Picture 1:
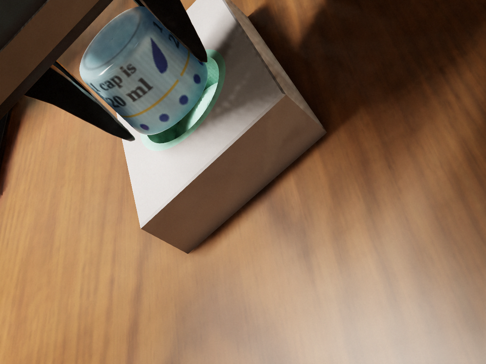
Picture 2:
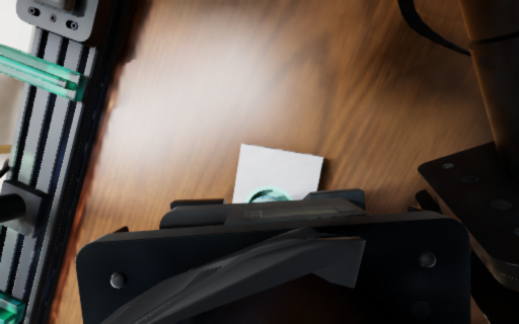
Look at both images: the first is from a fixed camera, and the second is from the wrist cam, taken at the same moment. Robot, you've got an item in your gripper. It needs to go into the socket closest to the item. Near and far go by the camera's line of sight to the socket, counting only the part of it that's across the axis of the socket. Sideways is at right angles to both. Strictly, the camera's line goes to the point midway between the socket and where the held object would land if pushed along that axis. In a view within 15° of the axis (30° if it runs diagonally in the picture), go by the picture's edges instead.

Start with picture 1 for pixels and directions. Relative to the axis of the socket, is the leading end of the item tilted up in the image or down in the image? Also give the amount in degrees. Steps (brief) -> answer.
Leading end at x=171, y=97
30 mm back along its center line: x=111, y=39
If it were straight, that would be at x=105, y=47
The difference has a component of 9.8 px up in the image
At about 3.09 px/mm, that's 9.8 / 3.09 = 3.2 mm
Its tail end leans asin(3.2 / 30) = 6° that way, so its leading end points down in the image
Answer: Down, 6 deg

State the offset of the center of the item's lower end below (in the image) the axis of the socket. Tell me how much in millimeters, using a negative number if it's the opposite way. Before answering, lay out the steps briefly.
Leading end at x=171, y=97, socket at x=180, y=98
Gap along the axis ≈ 4.1 mm
Pushed straight in, it lands at x=179, y=104
Its miss has a component of 4.5 px down in the image
Scale that way ≈ 2.76 px/mm
Offset = 4.5 / 2.76 = 1.6 mm
Answer: +1.6

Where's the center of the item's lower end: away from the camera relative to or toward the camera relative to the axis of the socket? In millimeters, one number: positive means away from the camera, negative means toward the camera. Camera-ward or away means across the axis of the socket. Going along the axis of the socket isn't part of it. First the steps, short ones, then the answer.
Picture 1: leading end at x=171, y=97, socket at x=180, y=98
Picture 2: leading end at x=267, y=216, socket at x=269, y=212
Let g be the gap along the axis, d the offset away from picture 1's camera, and s the offset downward in picture 1
s ≈ 1.6 mm
In picture 1 it looks 2.7 mm out along the axis: 0.88 g + 0.48 d = 2.7
In picture 2 it looks 3.5 mm out along the axis: 0.34 g - 0.89 d + 0.3 s = 3.5
Solving: g = 4.1 mm, d = -1.8 mm
Answer: -1.8
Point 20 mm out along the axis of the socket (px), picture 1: x=139, y=67
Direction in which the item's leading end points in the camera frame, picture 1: [0.57, 0.53, 0.63]
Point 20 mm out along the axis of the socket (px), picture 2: x=267, y=222
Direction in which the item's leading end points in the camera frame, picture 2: [0.01, -0.10, 1.00]
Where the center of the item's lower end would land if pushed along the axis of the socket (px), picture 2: x=267, y=214

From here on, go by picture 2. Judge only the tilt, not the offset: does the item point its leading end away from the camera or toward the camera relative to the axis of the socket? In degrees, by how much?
Away, 1 deg
